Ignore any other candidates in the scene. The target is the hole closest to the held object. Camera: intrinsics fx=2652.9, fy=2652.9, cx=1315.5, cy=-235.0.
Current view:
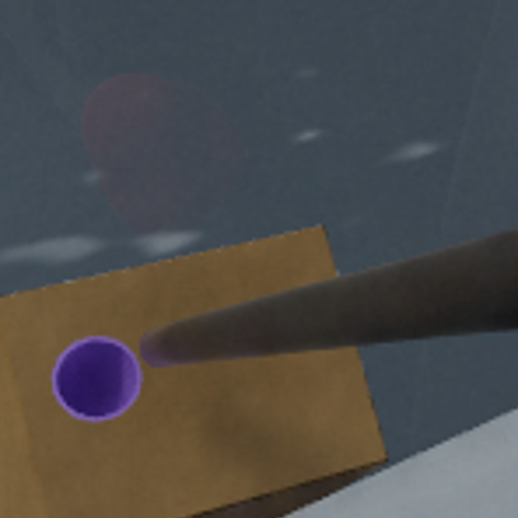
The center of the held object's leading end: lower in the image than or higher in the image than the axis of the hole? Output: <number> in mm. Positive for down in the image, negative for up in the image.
-1.6
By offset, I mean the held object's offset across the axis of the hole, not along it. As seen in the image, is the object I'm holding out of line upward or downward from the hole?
upward
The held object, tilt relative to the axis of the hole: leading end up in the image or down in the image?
Up
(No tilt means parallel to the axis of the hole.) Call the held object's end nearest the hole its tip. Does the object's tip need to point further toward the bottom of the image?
Yes
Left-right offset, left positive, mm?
-2.6 mm
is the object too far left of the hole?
no
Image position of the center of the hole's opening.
[97, 378]
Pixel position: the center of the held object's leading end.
[158, 346]
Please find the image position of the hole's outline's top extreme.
[106, 341]
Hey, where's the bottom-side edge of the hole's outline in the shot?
[88, 416]
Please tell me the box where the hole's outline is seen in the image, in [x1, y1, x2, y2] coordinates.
[57, 341, 136, 416]
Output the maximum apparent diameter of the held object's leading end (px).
45 px
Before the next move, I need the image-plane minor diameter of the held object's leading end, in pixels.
41 px
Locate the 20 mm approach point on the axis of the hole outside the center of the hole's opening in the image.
[175, 319]
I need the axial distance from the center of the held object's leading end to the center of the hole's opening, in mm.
7.0 mm
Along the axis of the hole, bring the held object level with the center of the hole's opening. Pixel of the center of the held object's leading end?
[131, 366]
